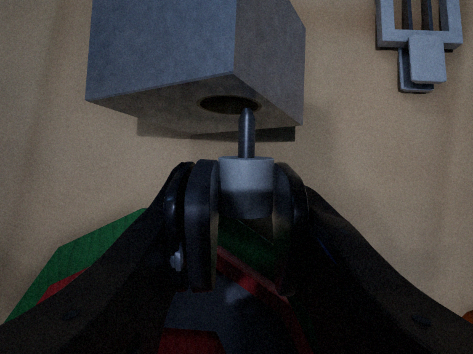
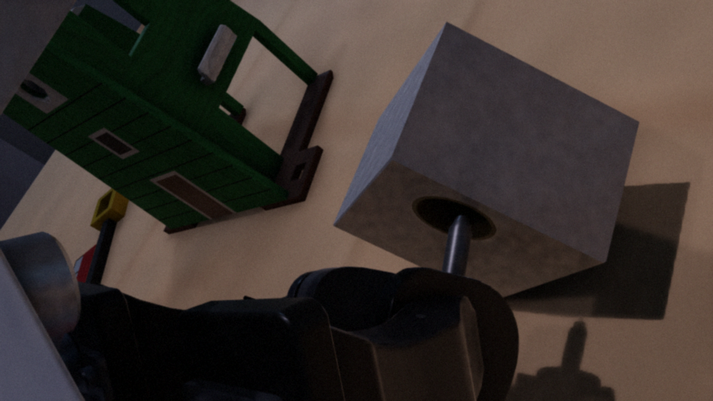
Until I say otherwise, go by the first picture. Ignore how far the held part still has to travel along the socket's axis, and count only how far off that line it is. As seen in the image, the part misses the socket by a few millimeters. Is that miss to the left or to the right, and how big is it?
To the right, 6.4 mm

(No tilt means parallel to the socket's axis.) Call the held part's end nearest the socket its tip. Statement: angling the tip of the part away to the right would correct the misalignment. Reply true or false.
true

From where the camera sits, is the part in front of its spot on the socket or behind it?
in front

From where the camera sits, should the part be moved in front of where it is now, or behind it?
behind

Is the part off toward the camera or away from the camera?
toward the camera

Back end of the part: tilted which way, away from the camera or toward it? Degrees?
Away from the camera, 12°

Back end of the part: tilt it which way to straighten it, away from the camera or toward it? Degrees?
Toward the camera, 12°
